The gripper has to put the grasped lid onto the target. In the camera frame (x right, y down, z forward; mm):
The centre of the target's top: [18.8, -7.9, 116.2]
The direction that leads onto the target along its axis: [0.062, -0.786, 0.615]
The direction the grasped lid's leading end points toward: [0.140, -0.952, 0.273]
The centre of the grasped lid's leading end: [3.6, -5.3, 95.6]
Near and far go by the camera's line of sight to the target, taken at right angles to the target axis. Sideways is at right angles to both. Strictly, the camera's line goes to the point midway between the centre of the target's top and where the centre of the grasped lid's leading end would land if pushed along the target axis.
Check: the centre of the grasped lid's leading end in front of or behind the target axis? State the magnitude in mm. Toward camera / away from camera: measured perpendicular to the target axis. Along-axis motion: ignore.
in front, 15.8 mm
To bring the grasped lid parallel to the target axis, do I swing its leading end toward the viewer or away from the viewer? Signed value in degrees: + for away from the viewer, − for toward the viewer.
+21.4
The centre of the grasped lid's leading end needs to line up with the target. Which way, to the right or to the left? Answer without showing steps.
right
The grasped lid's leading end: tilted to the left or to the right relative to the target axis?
right
